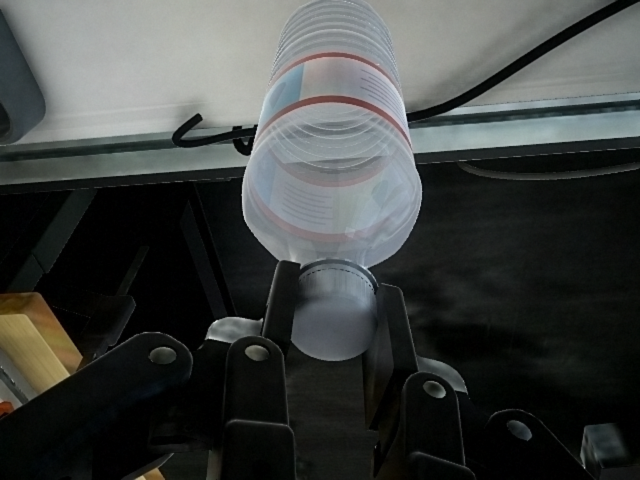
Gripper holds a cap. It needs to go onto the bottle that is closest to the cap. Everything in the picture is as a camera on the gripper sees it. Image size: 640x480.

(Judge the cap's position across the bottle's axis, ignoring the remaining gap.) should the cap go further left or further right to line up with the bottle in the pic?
further left
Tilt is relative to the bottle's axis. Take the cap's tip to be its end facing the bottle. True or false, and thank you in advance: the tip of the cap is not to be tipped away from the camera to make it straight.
True
